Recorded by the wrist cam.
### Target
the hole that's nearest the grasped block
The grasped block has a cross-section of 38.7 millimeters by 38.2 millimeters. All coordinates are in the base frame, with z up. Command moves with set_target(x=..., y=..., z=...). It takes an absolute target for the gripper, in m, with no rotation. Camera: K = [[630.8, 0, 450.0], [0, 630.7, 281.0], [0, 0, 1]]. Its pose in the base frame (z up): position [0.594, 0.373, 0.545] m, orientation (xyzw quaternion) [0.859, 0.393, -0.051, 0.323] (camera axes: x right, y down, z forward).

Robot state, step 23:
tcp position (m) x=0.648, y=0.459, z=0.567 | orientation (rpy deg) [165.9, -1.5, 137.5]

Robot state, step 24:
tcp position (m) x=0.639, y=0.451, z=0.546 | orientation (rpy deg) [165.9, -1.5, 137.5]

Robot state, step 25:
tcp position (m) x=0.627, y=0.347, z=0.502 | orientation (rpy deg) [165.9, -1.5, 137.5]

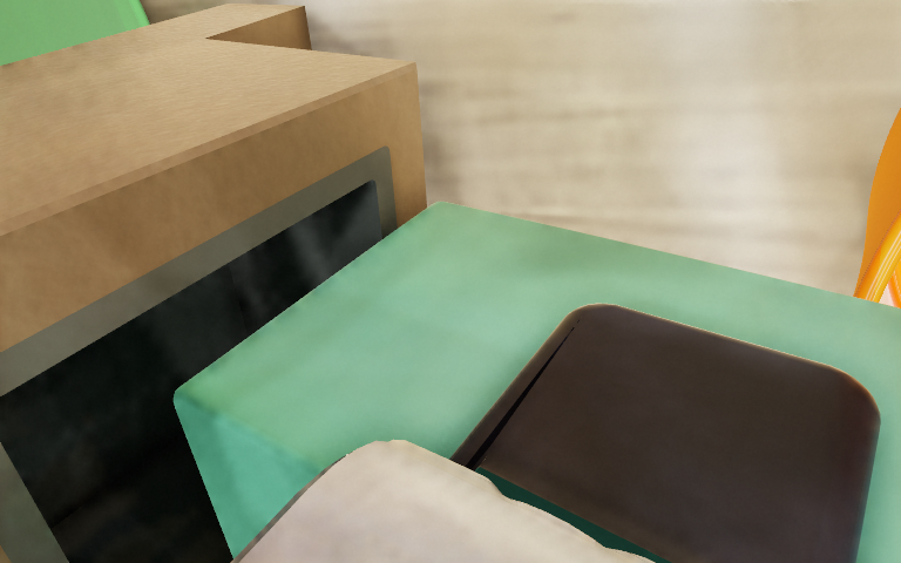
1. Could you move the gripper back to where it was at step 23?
set_target(x=0.648, y=0.459, z=0.567)
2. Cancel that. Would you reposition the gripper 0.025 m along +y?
set_target(x=0.627, y=0.372, z=0.502)
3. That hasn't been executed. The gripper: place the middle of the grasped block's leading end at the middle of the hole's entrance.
set_target(x=0.622, y=0.346, z=0.510)
